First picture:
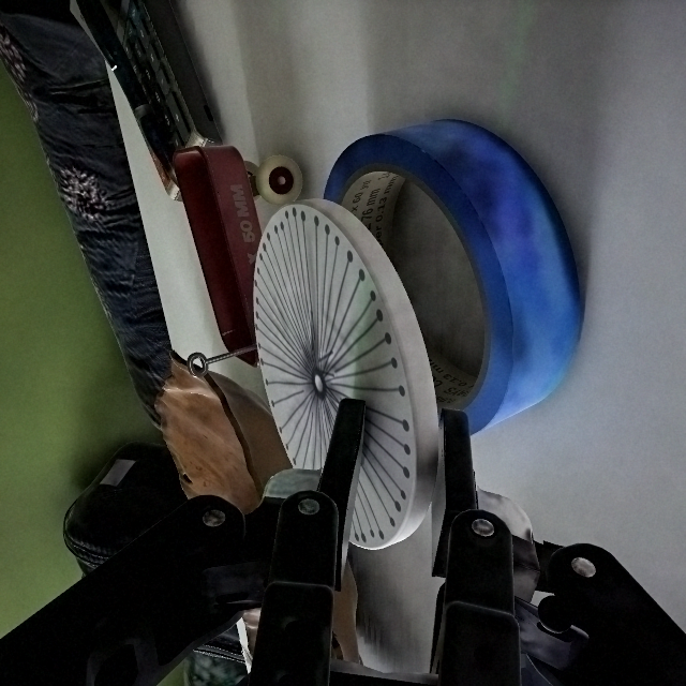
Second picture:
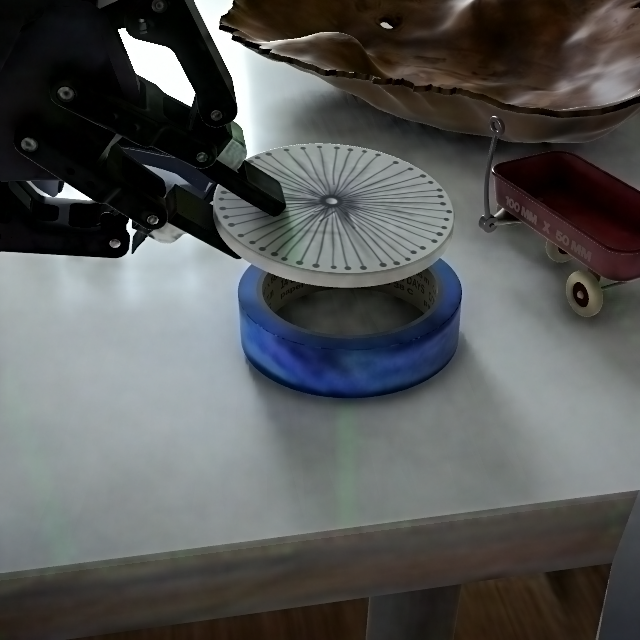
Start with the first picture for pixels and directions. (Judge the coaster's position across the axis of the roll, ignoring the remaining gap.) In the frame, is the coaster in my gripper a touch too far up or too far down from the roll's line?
down

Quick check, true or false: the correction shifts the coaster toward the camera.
True

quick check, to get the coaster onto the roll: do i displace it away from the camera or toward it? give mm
toward the camera, 6.9 mm

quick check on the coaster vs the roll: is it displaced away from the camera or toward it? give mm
away from the camera, 6.9 mm

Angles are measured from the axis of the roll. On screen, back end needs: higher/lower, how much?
Lower, 7°

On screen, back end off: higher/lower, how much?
Higher, 7°
